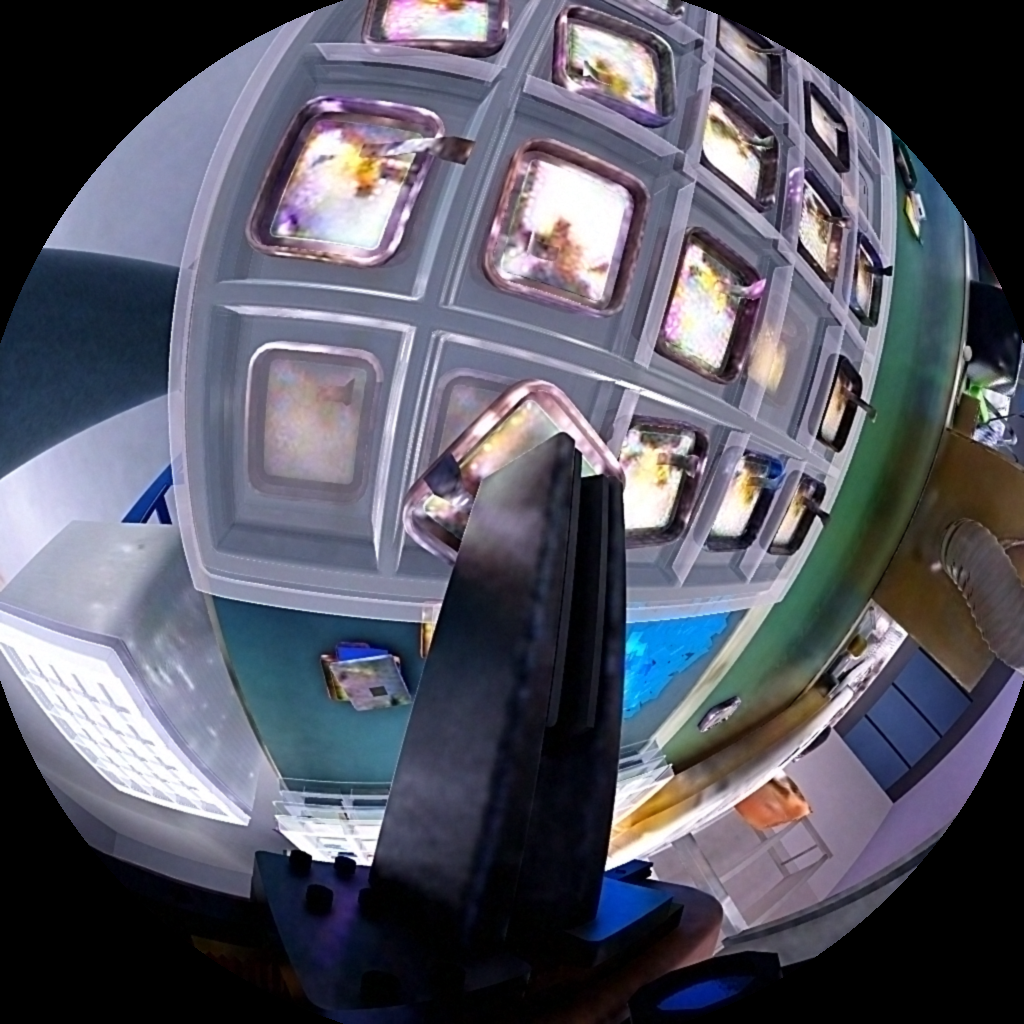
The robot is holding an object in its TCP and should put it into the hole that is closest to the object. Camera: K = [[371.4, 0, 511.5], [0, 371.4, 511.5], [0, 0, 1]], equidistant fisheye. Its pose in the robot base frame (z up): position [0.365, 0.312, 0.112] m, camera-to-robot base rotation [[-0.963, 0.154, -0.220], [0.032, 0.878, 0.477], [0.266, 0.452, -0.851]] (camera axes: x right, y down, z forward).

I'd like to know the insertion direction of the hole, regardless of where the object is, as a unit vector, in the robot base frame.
[0.00, 0.00, -1.00]
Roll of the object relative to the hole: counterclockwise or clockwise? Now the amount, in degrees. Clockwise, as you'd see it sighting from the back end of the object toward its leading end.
clockwise, 32.1 degrees
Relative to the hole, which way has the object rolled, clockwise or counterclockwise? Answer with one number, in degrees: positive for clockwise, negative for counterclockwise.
+32.1
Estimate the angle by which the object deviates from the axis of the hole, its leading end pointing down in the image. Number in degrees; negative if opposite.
-0.4
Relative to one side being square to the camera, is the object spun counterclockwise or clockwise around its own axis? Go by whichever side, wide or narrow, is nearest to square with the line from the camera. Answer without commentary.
counterclockwise
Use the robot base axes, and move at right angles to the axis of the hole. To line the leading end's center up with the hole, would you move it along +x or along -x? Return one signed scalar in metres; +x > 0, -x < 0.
0.000
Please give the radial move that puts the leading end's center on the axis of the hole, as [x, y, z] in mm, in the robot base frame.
[-0.1, -0.1, 0.0]
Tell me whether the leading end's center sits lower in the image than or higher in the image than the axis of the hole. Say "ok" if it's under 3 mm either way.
ok
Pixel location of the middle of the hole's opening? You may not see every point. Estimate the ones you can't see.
(507, 479)
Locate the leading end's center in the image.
(512, 487)
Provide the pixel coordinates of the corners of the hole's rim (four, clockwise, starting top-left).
(440, 329), (626, 382), (554, 584), (395, 574)
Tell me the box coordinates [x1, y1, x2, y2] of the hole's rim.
[395, 329, 626, 584]
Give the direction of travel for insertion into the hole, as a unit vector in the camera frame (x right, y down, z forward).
[-0.27, -0.45, 0.85]
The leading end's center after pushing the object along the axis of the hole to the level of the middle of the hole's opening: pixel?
(507, 479)
